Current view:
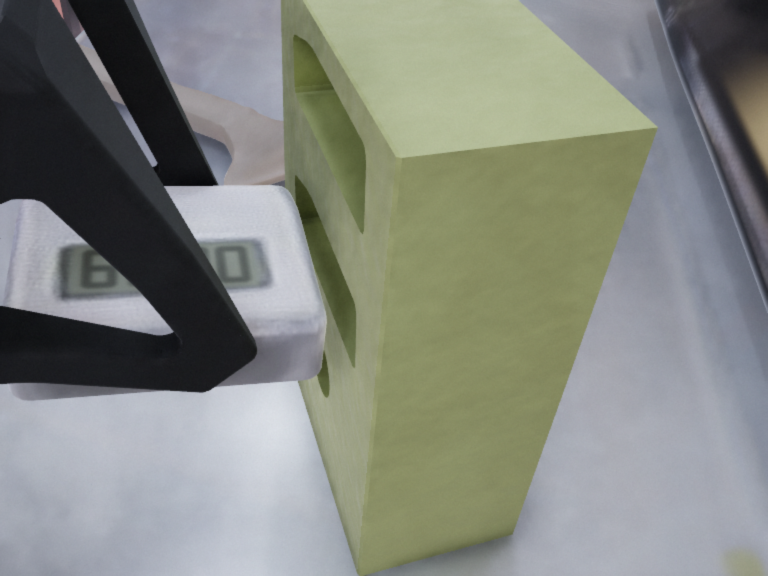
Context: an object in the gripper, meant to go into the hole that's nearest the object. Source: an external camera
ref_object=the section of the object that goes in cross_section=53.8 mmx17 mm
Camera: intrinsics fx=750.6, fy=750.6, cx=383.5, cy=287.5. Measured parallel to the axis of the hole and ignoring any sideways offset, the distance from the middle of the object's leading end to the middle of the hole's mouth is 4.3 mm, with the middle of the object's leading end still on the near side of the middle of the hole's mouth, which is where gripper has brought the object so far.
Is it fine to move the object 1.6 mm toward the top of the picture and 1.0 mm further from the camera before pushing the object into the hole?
No. Tilt the object's tail end 6° toward the bottom of the picture, pivoting on its leading end. Then make that move, and slide it straight in.
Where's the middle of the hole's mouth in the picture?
(322, 257)
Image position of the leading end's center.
(305, 266)
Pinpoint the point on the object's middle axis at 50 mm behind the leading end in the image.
(66, 276)
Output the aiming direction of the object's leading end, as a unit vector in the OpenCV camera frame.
[0.96, -0.05, 0.28]
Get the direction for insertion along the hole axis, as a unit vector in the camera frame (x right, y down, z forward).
[0.95, -0.16, 0.27]
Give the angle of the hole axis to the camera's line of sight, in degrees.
78°
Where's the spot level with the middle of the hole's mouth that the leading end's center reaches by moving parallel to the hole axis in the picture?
(324, 263)
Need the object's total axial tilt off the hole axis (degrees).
6°
